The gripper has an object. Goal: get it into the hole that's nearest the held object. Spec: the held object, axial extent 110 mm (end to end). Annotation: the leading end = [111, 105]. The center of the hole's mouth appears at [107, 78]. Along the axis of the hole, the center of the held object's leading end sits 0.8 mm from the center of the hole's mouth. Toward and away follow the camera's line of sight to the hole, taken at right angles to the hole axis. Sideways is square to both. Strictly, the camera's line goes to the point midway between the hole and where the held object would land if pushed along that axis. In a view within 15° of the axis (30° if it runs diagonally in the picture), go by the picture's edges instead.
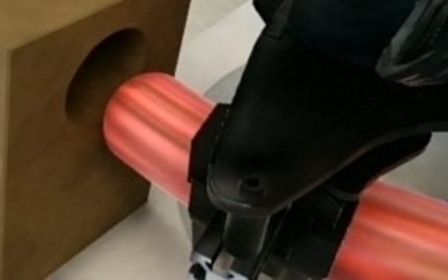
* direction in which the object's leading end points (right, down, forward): [-0.86, -0.37, 0.36]
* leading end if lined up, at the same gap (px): [109, 79]
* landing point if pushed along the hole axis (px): [109, 103]

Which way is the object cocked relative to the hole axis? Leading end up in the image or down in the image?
down

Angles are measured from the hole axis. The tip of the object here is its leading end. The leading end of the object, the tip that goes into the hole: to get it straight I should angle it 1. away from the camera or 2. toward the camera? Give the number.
1

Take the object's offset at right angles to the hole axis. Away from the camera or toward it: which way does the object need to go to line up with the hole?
toward
